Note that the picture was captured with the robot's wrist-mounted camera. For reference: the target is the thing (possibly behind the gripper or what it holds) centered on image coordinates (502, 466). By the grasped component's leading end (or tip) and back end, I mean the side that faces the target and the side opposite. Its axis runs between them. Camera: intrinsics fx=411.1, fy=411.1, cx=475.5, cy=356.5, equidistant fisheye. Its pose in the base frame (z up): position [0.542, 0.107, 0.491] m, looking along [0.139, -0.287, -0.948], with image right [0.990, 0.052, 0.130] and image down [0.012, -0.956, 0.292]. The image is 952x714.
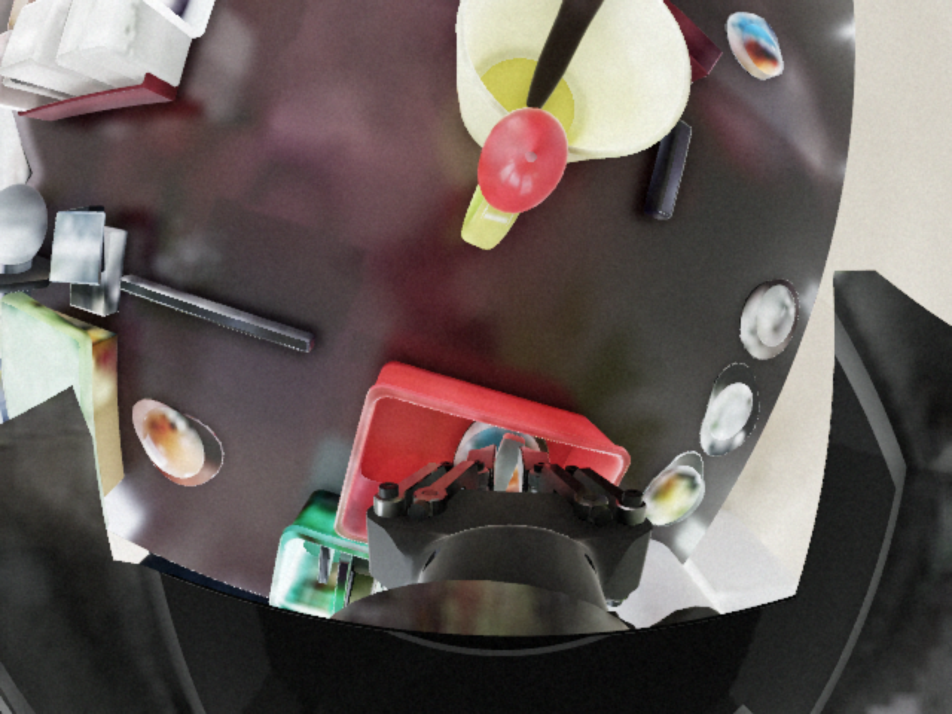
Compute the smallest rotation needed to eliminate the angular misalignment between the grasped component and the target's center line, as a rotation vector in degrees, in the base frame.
[5, 13, 0]
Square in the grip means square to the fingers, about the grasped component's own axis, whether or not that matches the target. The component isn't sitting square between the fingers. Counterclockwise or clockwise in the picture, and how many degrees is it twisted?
Clockwise, 17.6°
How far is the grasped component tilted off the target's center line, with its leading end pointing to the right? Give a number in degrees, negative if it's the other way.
10.3
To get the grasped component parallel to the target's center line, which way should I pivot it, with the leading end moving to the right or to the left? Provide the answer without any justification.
Left
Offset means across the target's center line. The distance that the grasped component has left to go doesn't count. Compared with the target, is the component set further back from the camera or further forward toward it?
Further forward
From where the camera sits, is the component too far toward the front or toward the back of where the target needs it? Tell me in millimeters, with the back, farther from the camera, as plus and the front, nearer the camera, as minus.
-14.0 mm
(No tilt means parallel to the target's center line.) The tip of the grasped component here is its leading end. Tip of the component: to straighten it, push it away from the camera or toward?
Toward
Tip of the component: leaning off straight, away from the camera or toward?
Away
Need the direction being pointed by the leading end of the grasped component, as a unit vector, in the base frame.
[0.22, -0.08, -0.97]
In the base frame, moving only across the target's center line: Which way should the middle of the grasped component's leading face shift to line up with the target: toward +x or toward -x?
+x
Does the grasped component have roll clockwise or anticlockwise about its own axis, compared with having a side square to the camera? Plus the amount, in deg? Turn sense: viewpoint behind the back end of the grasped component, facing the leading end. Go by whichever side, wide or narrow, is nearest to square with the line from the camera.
Clockwise, 16.8 deg
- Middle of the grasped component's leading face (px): x=505, y=460
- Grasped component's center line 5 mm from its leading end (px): x=504, y=464
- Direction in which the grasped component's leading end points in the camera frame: [0.09, -0.20, 0.97]
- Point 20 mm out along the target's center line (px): x=509, y=484
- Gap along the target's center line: 14.9 mm
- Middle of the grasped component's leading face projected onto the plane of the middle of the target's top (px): x=500, y=448
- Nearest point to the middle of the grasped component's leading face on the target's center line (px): x=507, y=479
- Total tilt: 13.8 deg
